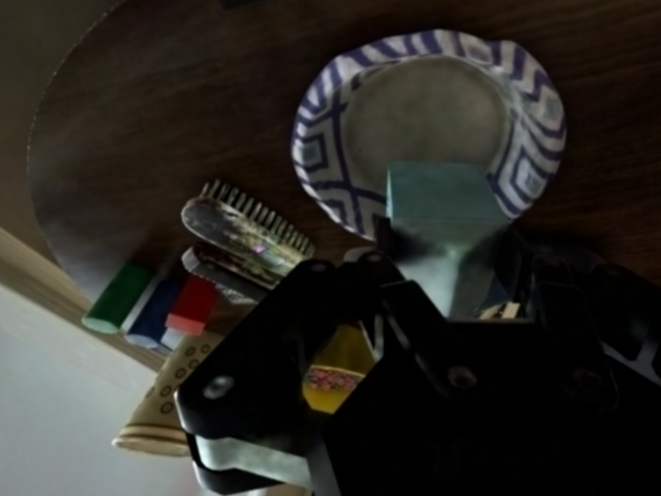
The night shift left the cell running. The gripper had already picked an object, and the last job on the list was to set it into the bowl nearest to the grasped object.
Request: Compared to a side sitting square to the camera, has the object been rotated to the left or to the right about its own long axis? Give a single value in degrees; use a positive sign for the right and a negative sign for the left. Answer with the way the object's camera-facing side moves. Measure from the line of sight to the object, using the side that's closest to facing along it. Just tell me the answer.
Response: 15

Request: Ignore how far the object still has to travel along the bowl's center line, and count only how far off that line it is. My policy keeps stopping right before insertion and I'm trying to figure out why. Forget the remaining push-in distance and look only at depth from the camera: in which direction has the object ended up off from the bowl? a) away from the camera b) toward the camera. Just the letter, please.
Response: a

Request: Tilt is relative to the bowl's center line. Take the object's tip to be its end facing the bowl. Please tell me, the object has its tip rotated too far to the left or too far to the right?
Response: Too far to the left.

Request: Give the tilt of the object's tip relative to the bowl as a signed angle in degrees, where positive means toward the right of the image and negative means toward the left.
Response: -6°

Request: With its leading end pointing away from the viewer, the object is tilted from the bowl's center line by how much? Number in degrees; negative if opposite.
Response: 8

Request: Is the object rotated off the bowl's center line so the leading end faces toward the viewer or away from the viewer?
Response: Away

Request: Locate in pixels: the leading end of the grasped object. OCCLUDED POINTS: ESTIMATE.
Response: [429, 199]

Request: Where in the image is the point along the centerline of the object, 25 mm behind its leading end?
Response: [434, 226]

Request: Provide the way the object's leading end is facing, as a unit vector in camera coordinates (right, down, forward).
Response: [-0.04, -0.59, 0.80]

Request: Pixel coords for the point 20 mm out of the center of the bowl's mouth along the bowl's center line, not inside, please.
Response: [424, 192]

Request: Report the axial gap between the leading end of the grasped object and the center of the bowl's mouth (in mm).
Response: 6.1

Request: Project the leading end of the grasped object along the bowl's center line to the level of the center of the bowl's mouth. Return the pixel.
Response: [429, 192]

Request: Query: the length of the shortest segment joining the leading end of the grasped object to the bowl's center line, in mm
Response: 18.6
